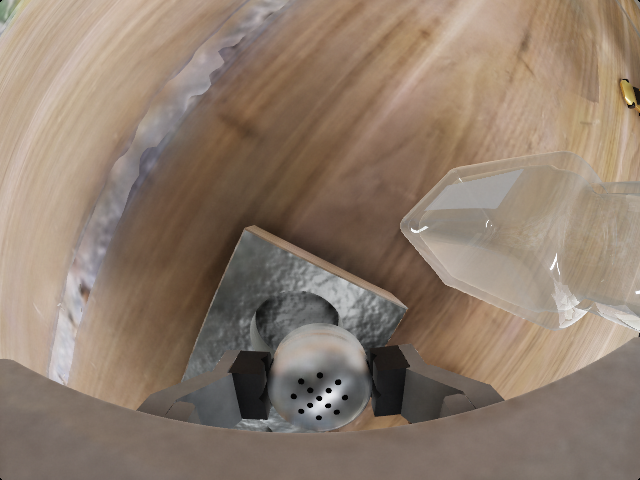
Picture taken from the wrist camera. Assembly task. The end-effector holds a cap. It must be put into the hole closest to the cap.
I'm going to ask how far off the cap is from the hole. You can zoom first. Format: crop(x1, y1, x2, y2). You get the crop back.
crop(150, 220, 410, 480)
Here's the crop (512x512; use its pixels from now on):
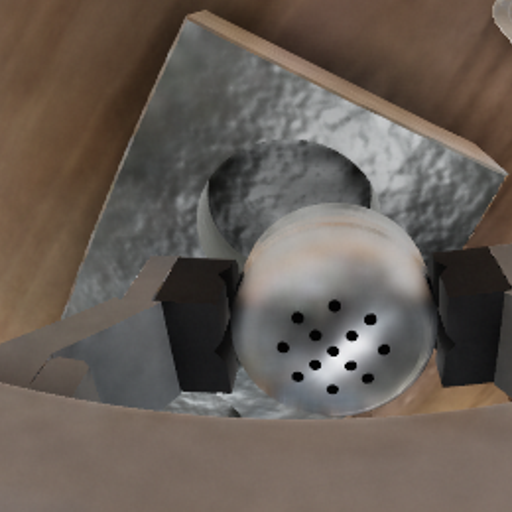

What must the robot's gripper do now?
Tilt the cap's rear end 4 degrees right and 9 degrees away from the camera, pivoting on its leading end. Move the cap 7 mm left and 10 mm toward the camera. Then push it straight in.
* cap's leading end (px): [335, 289]
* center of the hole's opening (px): [289, 227]
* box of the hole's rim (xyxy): [197, 139, 381, 303]
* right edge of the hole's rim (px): [381, 220]
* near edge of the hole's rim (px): [282, 139]
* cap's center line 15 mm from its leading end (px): [334, 327]
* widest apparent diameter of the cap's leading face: 183 px
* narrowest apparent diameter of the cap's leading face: 162 px
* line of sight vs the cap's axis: 23 degrees
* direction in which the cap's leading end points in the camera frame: [0.01, 0.05, 1.00]
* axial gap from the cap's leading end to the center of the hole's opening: 6 mm
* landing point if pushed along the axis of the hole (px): [332, 273]
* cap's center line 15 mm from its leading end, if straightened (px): [342, 339]
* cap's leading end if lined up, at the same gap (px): [289, 242]
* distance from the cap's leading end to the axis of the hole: 13 mm
